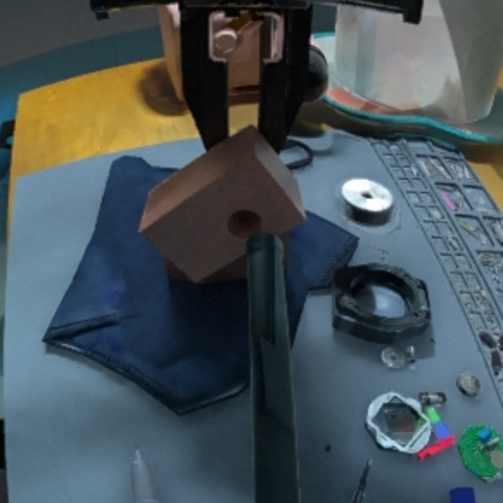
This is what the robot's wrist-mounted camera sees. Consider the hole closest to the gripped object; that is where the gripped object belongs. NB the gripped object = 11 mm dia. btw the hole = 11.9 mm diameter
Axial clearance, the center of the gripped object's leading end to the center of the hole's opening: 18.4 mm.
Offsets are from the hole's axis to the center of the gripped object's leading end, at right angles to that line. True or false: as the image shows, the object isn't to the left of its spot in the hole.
True
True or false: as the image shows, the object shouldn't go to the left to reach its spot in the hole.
False
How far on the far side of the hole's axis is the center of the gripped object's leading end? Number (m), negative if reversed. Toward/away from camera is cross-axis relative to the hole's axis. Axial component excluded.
-0.003
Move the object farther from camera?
Yes
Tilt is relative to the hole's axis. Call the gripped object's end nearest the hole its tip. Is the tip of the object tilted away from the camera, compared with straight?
No
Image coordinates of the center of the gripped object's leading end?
x=263, y=243
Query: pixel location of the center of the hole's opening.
x=244, y=224
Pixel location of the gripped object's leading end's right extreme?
x=282, y=243
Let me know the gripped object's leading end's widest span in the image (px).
37 px
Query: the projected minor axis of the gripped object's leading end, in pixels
26 px
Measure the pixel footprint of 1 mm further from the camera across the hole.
2.4
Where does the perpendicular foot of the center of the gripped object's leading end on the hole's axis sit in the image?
x=246, y=252
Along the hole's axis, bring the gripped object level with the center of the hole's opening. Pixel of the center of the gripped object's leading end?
x=260, y=215
